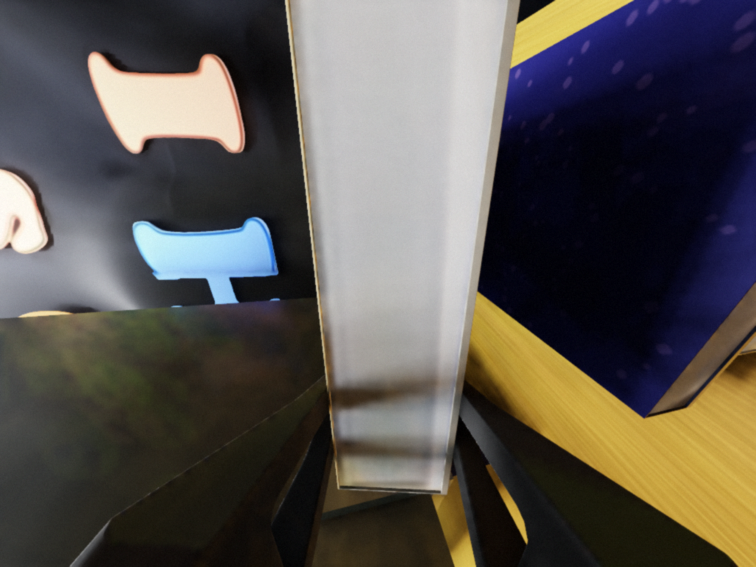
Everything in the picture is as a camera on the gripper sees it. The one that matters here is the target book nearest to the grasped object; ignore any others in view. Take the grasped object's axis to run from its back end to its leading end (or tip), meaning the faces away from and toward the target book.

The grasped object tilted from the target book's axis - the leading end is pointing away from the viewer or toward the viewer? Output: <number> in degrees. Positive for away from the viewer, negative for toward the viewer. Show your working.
If it were straight, the grasped object would be seen about 68° from end-on
It's seen about 83° from end-on
Its back end leans 83 - 68 = 15° away from the viewer, so its leading end points toward the viewer
Final answer: -15
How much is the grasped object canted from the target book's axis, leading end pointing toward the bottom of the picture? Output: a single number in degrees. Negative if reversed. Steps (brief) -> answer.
Leading end at [419, 236]
30 mm back along its center line: [382, 236]
If it were straight, that would be at [383, 237]
The difference has a component of 0.2 px toward the bottom of the picture
At about 1.25 px/mm, that's 0.2 / 1.25 = 0.2 mm
Its back end leans asin(0.2 / 30) = 0° that way
Final answer: 0
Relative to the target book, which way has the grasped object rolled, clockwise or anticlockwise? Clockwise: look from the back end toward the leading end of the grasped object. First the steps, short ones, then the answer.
Across its leading end, its midline runs from [414, 327] to [425, 113]
Matched to the target book, that would run from [413, 322] to [427, 109]
So it's rolled about 6° anticlockwise
Final answer: anticlockwise
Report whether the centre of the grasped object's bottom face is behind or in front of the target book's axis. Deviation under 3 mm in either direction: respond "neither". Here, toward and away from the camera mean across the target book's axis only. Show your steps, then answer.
Leading end at [419, 236], target book at [498, 196]
Gap along the axis ≈ 69.7 mm
Pushed straight on, it lands at [492, 235]
Its miss has a component of 0.4 px away from the viewer
Scale that way ≈ 0.8 px/mm
Offset = 0.4 / 0.8 = 0.5 mm
Final answer: neither
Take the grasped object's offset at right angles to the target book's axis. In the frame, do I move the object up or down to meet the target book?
up
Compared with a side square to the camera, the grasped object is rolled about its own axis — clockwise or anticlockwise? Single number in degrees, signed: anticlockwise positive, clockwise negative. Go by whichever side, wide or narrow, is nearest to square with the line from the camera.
-8
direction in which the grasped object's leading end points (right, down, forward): [1.00, 0.01, -0.05]
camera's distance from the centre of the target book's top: 23.2 cm
